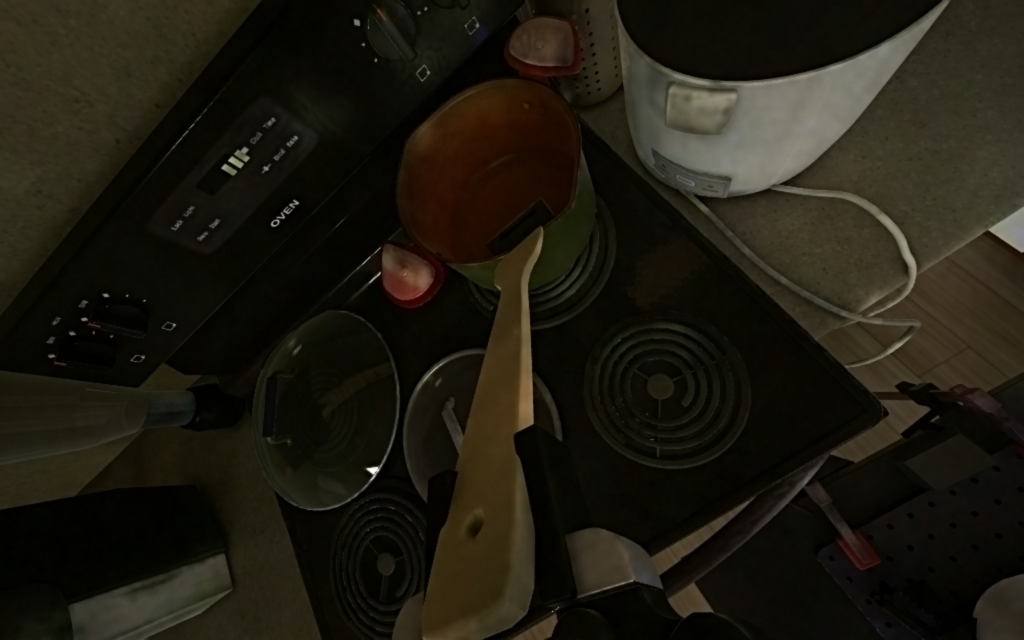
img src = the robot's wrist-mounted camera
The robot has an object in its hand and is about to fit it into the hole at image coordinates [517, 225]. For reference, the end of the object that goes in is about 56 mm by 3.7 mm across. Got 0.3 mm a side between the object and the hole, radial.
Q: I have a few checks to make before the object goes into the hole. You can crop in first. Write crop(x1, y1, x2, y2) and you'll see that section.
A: crop(440, 150, 620, 330)
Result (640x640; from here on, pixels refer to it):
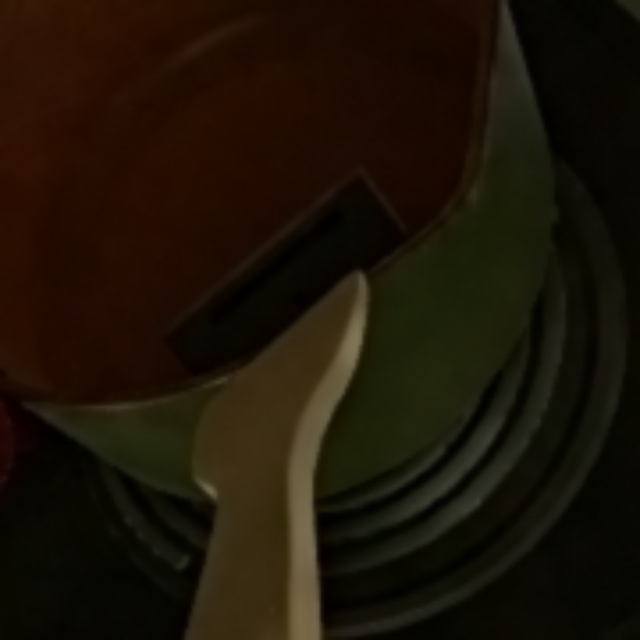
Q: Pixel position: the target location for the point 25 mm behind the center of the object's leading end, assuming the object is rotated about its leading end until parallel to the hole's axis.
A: (278, 359)
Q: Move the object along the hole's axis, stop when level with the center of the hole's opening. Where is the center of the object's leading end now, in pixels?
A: (297, 278)
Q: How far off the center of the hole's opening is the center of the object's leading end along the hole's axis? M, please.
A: Unclear from nearly end-on: about 0.0690 to 0.1130 m. A look from the side would settle it.
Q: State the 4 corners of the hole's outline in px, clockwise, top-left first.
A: (207, 315), (338, 206), (346, 217), (215, 325)
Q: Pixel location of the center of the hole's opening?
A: (275, 267)
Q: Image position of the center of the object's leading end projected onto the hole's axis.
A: (256, 323)
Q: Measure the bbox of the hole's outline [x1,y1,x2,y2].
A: [207, 206, 346, 325]
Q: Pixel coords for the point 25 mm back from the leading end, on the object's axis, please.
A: (280, 361)
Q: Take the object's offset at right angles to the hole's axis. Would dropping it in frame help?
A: No
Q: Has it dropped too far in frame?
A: Yes
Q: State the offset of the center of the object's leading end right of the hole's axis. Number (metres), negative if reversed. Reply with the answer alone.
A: 0.0076
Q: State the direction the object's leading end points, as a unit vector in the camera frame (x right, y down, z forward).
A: [0.05, -0.44, 0.90]
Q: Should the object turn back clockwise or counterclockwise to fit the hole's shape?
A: clockwise
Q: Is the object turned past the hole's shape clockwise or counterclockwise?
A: counterclockwise
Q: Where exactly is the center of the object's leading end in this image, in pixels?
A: (283, 337)
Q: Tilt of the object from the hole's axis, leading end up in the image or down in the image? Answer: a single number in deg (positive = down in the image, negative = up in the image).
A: -1.2
